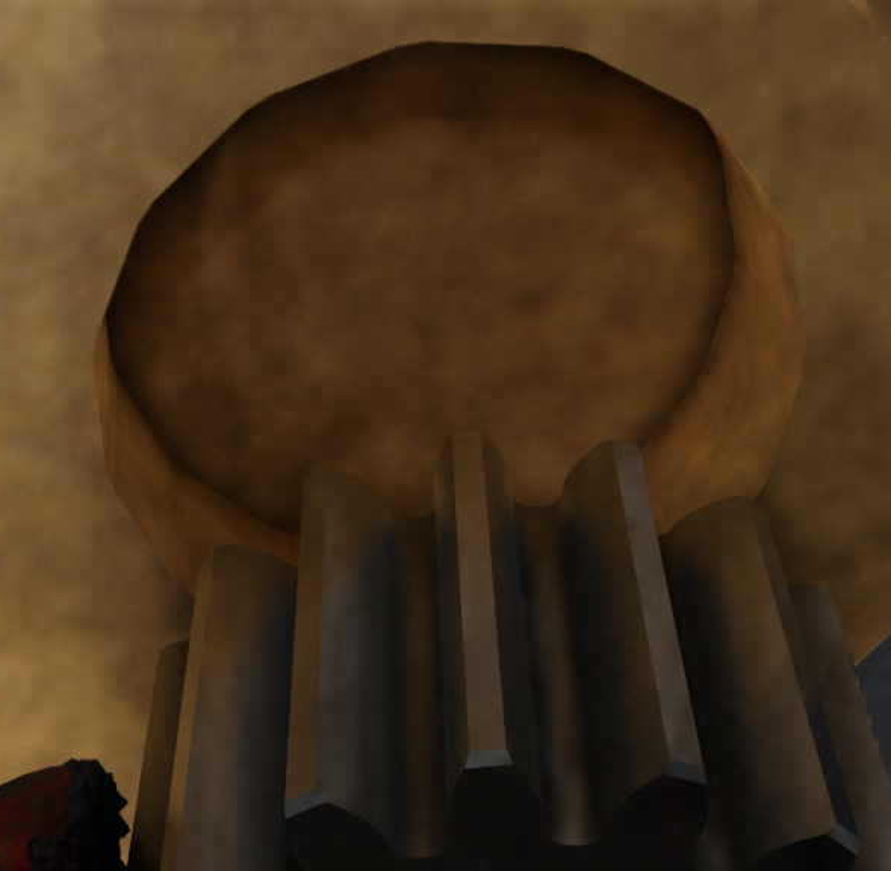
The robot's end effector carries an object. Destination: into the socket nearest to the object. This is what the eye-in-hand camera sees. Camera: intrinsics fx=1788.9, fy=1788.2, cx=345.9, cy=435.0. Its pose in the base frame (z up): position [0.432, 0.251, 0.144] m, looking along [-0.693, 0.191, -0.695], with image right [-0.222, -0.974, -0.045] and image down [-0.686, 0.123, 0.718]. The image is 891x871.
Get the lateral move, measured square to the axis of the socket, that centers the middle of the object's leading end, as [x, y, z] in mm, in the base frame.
[17.2, -1.7, -4.6]
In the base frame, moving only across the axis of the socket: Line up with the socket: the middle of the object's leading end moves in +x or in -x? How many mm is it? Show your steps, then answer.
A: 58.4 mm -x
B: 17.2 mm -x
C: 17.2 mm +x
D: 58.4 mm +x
Move right ≈ 2.9 mm, along [0.02, -0.98, -0.21]
Move away from the camera ≈ -17.7 mm, along [-0.97, -0.06, 0.23]
x: 2.9 × 0.02 + -17.7 × -0.97 = 17.2 mm
Answer: C
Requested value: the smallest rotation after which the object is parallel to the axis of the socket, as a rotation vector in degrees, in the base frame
[7, 4, -1]
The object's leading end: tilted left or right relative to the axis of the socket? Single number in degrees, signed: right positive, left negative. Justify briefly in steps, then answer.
Leading end at (498, 705)
10 mm back along its center line: (507, 826)
If it were straight, that would be at (528, 814)
The difference has a component of 23.4 px left
At about 17.41 px/mm, that's 23.4 / 17.41 = 1.3 mm
Its tail end leans asin(1.3 / 10) = 7° that way, so its leading end points right
Answer: 7
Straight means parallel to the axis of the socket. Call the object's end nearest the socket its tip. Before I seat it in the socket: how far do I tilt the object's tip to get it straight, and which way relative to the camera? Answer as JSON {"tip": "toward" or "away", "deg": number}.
{"tip": "away", "deg": 3}
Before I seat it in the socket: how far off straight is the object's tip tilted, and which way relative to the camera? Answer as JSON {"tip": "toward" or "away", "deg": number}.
{"tip": "toward", "deg": 3}
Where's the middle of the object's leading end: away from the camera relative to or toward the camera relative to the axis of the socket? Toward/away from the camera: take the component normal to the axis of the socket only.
away
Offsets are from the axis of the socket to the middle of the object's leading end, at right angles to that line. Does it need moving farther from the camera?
No.
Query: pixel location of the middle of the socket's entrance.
(454, 388)
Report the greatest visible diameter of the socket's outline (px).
720 px
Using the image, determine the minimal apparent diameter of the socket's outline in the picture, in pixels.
622 px
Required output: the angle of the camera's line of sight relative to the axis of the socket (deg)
30°
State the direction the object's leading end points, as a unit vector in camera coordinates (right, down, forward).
[0.02, -0.58, 0.82]
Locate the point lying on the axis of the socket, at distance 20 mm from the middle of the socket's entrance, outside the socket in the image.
(513, 571)
